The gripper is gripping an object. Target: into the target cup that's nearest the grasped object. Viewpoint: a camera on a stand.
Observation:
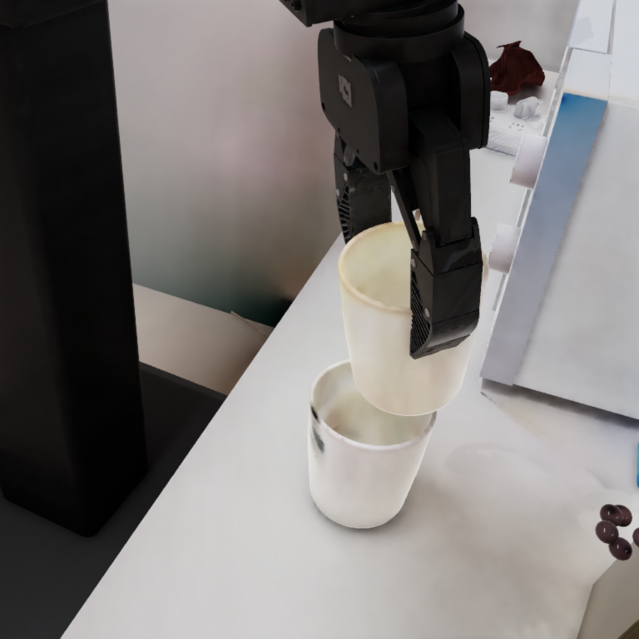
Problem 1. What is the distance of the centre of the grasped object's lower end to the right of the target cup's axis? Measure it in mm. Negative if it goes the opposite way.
18.2
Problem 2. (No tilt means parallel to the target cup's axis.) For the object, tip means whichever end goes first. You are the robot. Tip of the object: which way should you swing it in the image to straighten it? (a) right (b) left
b
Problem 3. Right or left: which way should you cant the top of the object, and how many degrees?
Right, 7 degrees
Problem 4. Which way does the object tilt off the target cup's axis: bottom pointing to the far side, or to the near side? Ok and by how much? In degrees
Far side, 5°
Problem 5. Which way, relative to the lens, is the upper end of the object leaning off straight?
Toward the lens
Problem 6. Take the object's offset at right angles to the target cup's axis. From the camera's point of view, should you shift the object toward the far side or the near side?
The near side
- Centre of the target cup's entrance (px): (373, 399)
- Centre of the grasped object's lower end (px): (407, 377)
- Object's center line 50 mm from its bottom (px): (410, 318)
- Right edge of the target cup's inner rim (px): (433, 412)
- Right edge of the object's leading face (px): (459, 384)
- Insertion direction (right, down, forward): [-0.08, 0.78, 0.62]
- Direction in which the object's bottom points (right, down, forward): [0.05, 0.75, 0.66]
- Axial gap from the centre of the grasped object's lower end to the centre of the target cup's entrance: 17.3 mm
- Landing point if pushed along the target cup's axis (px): (403, 397)
